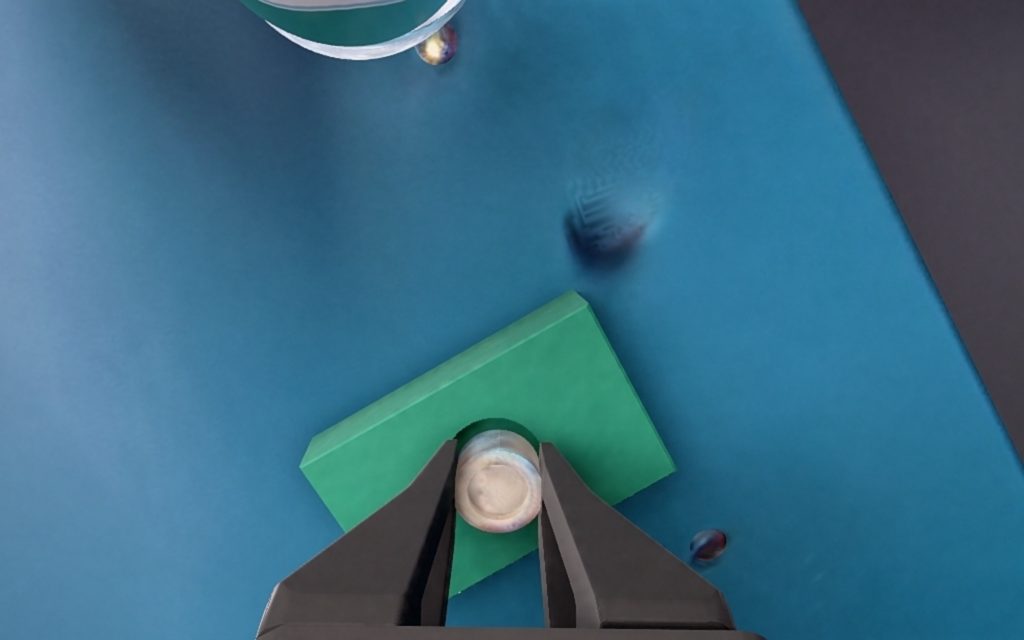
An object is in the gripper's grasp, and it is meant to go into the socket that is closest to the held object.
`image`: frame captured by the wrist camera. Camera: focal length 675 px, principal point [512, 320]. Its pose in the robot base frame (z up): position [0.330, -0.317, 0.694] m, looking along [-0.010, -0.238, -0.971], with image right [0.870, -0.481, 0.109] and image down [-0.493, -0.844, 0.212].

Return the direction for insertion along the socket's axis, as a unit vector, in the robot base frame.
[0.00, 0.00, -1.00]
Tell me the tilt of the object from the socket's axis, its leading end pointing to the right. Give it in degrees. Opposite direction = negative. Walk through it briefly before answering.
Leading end at [498, 468]
10 mm back along its center line: [498, 486]
If it were straight, that would be at [501, 486]
The difference has a component of 3.3 px to the left
At about 4.08 px/mm, that's 3.3 / 4.08 = 0.8 mm
Its tail end leans asin(0.8 / 10) = 5° that way, so its leading end points to the right
So: 5
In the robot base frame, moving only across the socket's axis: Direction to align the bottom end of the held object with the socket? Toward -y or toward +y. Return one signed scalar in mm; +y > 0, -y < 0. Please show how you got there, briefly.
Move to the right ≈ -0.7 mm, along [0.95, -0.32, 0.00]
Move away from the viewer ≈ 0.6 mm, along [-0.32, -0.95, 0.00]
y: -0.7 × -0.32 + 0.6 × -0.95 = -0.3 mm
So: -0.3
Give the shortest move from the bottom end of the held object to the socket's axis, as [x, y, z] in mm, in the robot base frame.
[-0.9, -0.4, 0.0]
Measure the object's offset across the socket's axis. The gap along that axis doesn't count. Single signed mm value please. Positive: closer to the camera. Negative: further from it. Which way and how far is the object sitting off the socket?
0.6
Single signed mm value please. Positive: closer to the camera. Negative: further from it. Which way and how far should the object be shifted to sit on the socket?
-0.6
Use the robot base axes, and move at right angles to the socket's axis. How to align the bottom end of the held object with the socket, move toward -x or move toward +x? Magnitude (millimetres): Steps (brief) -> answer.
Move to the right ≈ -0.7 mm, along [0.95, -0.32, 0.00]
Move away from the viewer ≈ 0.6 mm, along [-0.32, -0.95, 0.00]
x: -0.7 × 0.95 + 0.6 × -0.32 = -0.9 mm
So: 0.9 mm -x
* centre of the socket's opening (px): [494, 466]
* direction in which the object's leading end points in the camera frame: [-0.03, -0.21, 0.98]
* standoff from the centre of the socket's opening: 3.1 mm
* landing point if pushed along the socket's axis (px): [497, 463]
